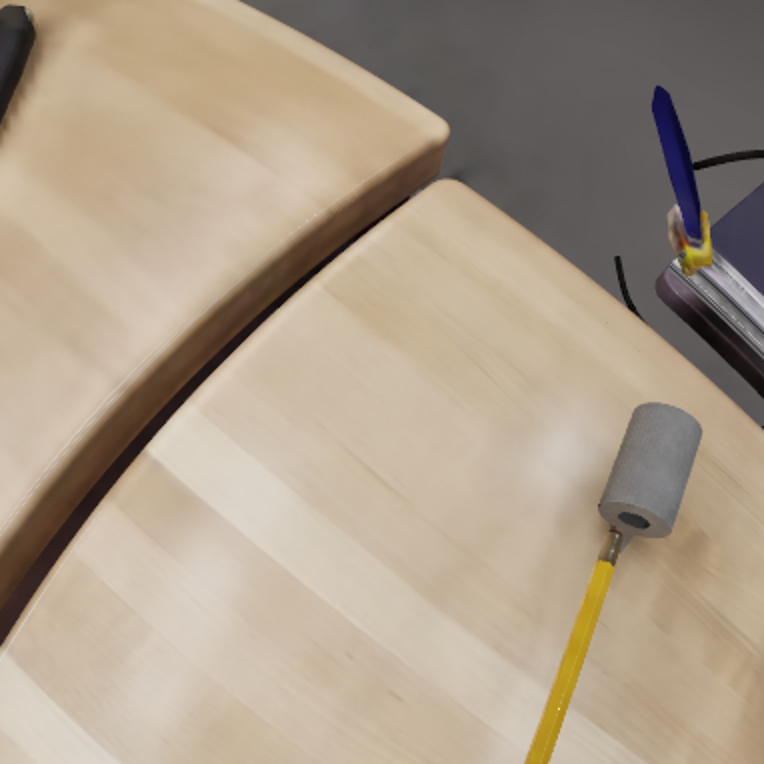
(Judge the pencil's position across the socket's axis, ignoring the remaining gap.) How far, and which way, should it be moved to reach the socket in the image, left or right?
5 mm right

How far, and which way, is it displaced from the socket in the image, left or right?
5 mm left

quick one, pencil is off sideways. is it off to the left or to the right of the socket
to the left

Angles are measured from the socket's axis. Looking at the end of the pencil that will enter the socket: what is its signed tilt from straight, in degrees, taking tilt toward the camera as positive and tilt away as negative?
-12.8°
